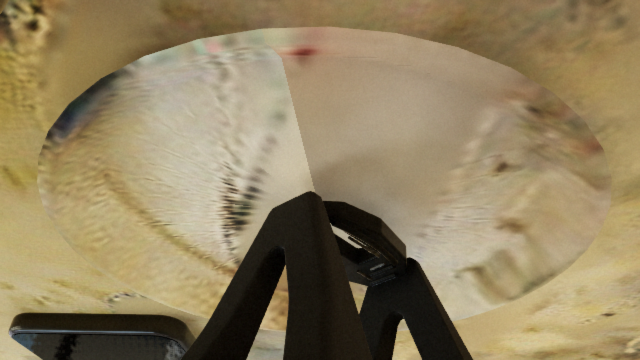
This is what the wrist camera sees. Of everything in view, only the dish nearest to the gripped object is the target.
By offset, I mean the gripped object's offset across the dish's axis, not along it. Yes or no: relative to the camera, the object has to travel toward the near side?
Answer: No

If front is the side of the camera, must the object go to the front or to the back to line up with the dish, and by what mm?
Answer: To the back, 4 mm.

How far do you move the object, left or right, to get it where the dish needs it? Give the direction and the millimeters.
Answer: 6 mm left

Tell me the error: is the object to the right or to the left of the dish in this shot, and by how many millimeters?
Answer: To the right, 6 millimeters

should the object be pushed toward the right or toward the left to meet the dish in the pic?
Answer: toward the left
